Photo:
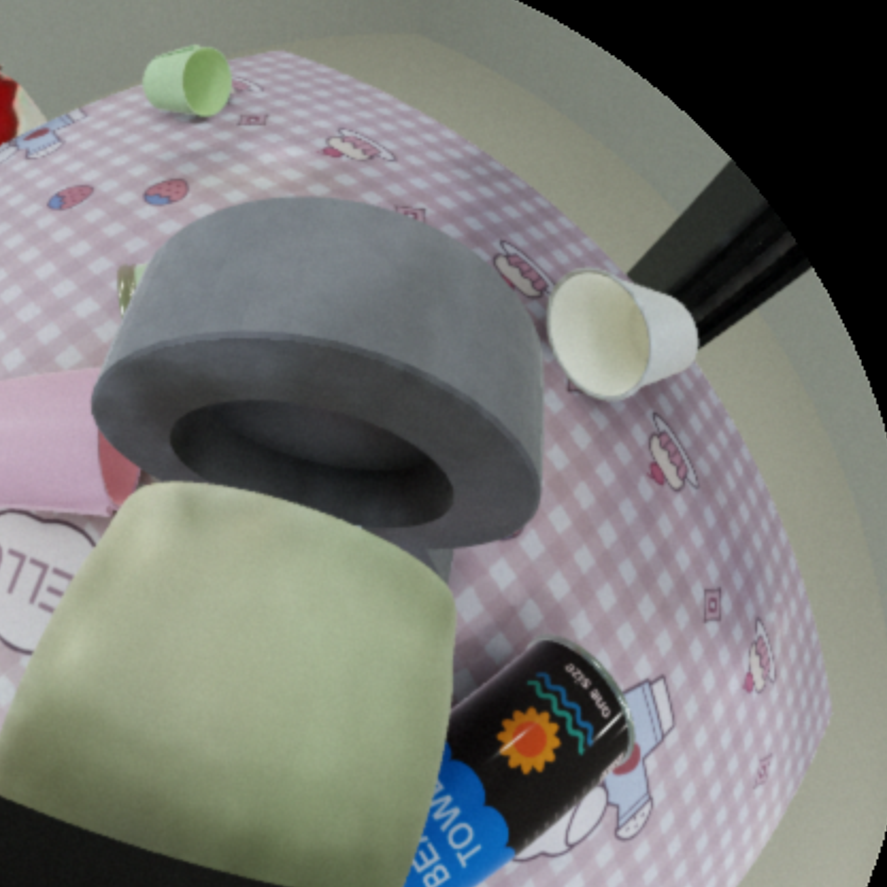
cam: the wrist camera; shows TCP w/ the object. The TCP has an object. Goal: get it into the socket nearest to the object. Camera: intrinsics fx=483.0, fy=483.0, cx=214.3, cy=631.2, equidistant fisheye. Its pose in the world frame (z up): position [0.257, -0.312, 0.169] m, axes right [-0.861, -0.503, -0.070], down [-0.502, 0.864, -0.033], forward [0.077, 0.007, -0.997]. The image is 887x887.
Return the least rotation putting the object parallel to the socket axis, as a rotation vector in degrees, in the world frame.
[0, 0, 5]
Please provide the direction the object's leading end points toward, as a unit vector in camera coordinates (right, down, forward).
[0.33, -0.94, 0.01]
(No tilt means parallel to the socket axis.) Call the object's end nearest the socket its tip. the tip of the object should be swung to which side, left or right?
left
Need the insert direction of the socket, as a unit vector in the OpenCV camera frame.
[0.25, -0.97, 0.01]
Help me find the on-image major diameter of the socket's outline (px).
290 px
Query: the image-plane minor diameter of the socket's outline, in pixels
110 px
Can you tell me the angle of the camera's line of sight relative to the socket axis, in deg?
69°
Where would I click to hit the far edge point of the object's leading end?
(286, 578)
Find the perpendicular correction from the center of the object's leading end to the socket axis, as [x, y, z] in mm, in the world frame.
[-1.0, -0.3, -29.6]
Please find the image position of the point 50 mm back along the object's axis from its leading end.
(200, 811)
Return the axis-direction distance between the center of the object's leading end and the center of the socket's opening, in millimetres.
27 mm
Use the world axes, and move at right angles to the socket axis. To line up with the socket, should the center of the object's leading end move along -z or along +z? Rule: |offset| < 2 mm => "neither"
-z
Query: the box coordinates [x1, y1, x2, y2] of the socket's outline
[169, 400, 454, 527]
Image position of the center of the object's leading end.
(292, 552)
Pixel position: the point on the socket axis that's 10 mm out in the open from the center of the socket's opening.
(301, 513)
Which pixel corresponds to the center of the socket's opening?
(309, 476)
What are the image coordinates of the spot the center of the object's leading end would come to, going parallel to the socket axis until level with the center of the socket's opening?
(322, 424)
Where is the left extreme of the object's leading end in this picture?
(139, 504)
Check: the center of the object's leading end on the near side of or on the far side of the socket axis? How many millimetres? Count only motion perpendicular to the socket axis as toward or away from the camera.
Near side, 30 mm
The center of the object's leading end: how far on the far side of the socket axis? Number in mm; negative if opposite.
-30
